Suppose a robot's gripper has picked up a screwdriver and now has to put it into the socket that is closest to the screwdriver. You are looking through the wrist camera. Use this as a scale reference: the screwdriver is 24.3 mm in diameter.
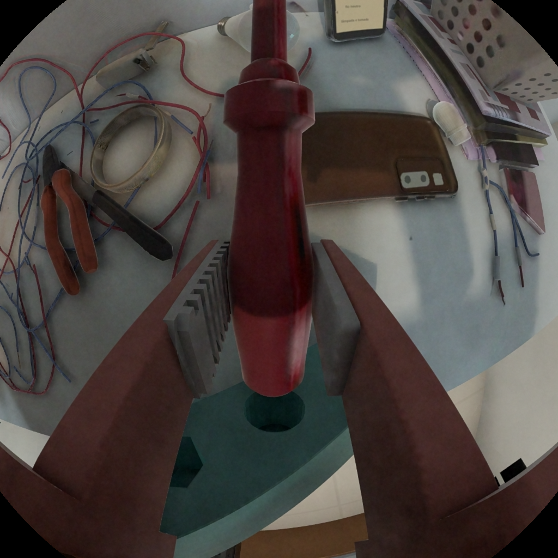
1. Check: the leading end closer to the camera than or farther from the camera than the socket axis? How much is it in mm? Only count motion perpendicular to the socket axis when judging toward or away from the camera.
farther, 1.8 mm
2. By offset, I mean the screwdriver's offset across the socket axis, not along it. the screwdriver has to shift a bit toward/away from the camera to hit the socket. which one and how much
toward, 1.8 mm
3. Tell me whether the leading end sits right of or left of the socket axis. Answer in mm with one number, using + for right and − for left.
-0.4
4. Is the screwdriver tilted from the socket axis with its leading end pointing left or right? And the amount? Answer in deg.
right, 1°
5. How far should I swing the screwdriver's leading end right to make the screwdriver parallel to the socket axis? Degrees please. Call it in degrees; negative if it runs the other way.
-1
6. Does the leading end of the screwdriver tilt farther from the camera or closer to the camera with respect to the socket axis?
farther
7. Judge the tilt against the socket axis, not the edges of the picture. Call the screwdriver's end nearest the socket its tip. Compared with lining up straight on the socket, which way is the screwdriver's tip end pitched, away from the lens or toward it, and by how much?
Away from the lens, 5°
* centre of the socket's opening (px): (274, 407)
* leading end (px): (273, 380)
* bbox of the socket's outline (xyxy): [243, 387, 305, 432]
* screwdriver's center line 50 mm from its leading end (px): (270, 250)
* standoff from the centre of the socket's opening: 14.5 mm
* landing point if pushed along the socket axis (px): (273, 404)
